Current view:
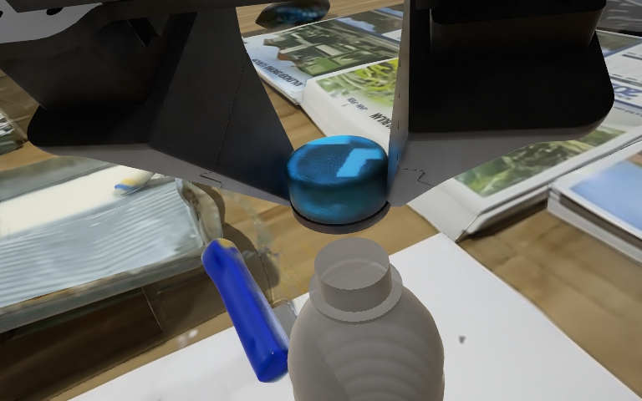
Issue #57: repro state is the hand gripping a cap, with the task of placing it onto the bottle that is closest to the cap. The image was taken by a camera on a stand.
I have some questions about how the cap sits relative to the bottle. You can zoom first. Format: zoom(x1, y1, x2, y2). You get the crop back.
zoom(260, 110, 450, 300)
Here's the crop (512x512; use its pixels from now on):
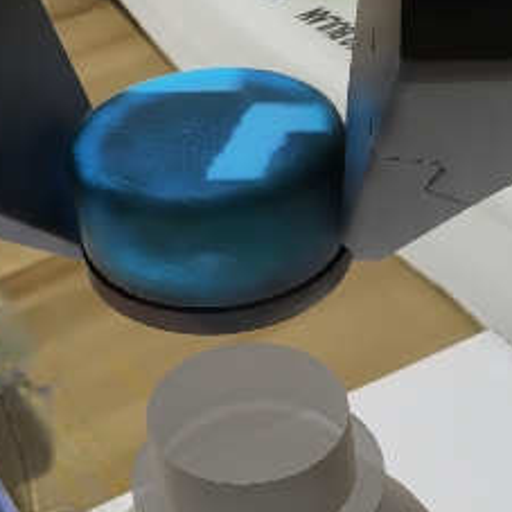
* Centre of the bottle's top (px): [246, 407]
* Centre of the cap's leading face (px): [218, 246]
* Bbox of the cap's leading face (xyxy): [85, 171, 354, 335]
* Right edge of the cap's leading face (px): [353, 231]
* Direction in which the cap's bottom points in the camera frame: [0.12, 0.80, 0.59]
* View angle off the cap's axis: 53°
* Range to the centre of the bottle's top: 14.7 cm

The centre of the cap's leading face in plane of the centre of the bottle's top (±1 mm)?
No
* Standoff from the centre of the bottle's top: 24 mm
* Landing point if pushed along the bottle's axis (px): [234, 394]
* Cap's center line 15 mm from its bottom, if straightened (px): [206, 137]

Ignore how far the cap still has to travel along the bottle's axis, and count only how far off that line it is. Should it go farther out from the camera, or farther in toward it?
Farther in toward the camera, 3 mm.

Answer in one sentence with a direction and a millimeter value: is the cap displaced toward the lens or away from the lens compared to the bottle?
It is displaced 3 mm away from the lens.

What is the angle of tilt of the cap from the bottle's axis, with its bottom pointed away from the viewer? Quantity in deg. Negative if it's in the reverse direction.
1

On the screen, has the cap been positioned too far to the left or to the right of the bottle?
It has been positioned too far to the left.

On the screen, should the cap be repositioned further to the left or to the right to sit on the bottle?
It should be repositioned further to the right.
